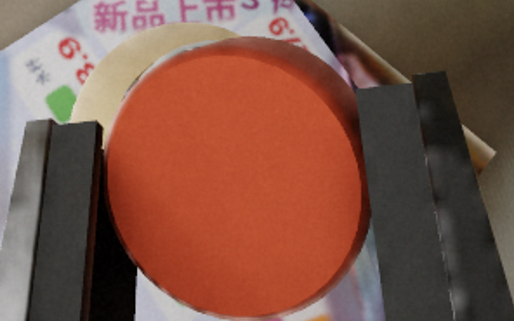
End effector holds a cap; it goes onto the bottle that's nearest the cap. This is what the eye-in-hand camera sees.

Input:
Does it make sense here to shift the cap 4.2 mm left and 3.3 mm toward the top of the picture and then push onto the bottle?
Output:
No. Swing the cap's tail end 23° right and 13° toward the top of the picture, pivoting on its leading end. Then make that move, and guide it straight on.
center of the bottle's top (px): (217, 136)
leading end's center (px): (253, 154)
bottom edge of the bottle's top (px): (219, 239)
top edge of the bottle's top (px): (215, 39)
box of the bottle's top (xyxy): [120, 40, 312, 238]
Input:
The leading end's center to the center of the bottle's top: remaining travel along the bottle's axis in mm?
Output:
Can't tell exactly when looking along the axis: probably 3 to 18 mm. A look from the side would help.
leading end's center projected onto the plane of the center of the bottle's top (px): (240, 154)
